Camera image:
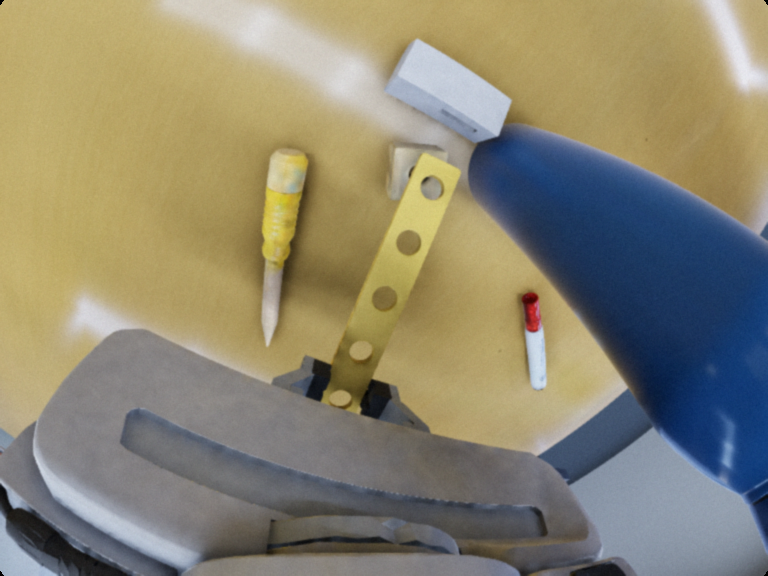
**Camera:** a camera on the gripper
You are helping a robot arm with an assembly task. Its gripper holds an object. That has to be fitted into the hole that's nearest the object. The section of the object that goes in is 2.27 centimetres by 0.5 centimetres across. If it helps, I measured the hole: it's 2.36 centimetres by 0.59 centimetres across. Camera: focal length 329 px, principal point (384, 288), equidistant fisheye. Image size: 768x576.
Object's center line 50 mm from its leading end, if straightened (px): (404, 250)
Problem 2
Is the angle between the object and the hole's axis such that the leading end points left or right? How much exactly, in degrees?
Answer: Right, 1 degree
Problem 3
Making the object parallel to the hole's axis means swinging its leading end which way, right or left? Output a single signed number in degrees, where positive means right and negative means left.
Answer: -1
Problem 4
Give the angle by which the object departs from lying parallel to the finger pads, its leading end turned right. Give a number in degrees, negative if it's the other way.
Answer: 0
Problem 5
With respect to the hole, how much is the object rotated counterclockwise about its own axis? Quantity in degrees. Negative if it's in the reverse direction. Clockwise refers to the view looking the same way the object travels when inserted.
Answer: 7
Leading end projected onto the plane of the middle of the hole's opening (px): (460, 116)
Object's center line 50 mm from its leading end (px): (403, 250)
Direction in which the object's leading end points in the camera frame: [0.40, -0.91, -0.09]
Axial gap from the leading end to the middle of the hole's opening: 28 mm
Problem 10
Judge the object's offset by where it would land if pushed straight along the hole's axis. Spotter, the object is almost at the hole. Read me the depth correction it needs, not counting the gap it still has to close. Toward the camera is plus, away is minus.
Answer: -6 mm
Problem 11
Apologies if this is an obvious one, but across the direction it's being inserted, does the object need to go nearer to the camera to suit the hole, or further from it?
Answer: further
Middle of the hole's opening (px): (458, 121)
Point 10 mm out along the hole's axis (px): (451, 135)
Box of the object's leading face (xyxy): [421, 150, 462, 171]
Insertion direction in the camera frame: [0.39, -0.91, -0.10]
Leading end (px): (442, 161)
